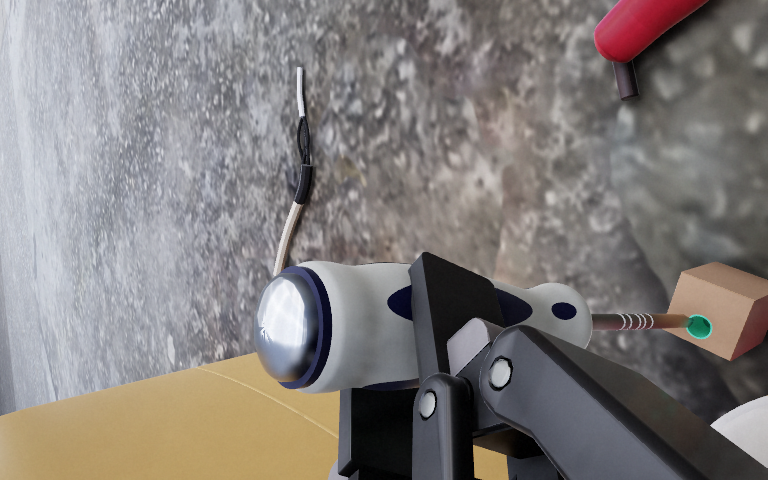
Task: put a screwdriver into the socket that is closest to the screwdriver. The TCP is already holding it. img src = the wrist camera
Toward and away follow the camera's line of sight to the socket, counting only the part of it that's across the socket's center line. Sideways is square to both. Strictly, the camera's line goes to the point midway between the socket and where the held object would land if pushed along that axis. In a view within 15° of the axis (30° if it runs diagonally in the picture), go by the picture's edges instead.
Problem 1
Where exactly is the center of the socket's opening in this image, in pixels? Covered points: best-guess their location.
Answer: [698, 326]

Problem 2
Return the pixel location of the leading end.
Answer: [692, 320]

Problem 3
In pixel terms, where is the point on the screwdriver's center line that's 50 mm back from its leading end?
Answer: [638, 321]

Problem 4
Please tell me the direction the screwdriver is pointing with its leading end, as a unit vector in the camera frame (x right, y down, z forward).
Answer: [0.78, 0.08, 0.62]

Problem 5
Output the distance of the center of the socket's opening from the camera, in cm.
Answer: 29.3 cm

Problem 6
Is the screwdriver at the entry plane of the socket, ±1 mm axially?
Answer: yes

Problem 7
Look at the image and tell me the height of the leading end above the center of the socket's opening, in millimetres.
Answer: 0.6 mm

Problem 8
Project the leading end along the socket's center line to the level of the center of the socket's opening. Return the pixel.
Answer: [693, 320]

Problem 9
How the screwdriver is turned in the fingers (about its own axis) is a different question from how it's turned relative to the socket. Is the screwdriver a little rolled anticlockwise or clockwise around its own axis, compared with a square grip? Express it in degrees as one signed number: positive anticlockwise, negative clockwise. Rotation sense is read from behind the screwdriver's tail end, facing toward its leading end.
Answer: 28.9

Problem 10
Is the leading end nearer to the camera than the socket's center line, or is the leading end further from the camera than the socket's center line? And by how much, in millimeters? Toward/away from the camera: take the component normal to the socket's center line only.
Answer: further, 0.6 mm

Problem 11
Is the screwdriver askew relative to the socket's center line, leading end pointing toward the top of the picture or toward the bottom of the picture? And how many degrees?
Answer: down, 9.1°

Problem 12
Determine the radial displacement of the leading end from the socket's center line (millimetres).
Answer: 3.5 mm
